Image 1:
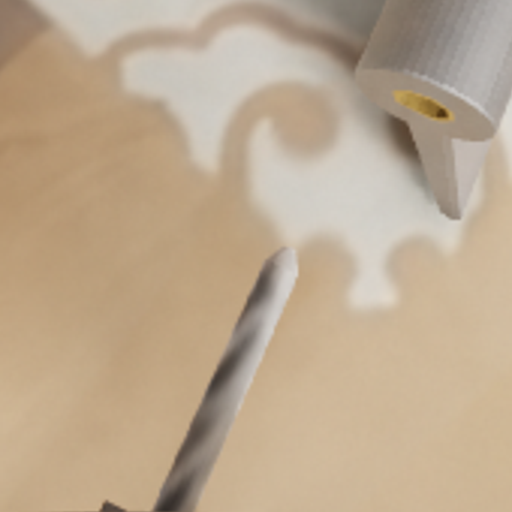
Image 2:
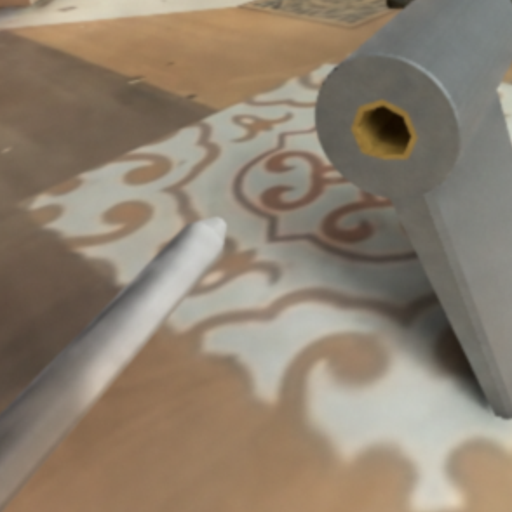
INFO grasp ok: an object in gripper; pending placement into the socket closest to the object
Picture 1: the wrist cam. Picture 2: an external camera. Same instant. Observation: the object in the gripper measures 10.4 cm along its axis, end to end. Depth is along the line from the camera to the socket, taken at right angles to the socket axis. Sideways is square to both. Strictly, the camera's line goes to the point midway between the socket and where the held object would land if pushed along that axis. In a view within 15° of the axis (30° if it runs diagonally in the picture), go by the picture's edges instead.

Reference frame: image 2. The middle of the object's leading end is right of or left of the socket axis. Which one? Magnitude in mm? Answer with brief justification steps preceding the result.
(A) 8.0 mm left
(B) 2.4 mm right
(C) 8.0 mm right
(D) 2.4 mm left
Leading end at (219, 223), socket at (383, 133)
Gap along the axis ≈ 28.8 mm
Pushed straight in, it lands at (323, 120)
Its miss has a component of 53.2 px left
Scale that way ≈ 6.61 px/mm
Offset = 53.2 / 6.61 = 8.0 mm
So: A
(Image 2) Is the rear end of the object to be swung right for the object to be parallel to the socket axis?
no
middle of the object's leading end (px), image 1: (289, 248)
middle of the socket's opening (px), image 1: (423, 106)
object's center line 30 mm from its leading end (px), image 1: (199, 451)
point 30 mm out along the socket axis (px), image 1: (347, 287)
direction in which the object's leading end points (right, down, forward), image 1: [0.42, -0.86, 0.28]
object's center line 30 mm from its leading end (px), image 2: (23, 437)
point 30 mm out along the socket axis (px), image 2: (289, 251)
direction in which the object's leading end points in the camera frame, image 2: [0.39, -0.65, 0.65]
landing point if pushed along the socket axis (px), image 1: (366, 76)
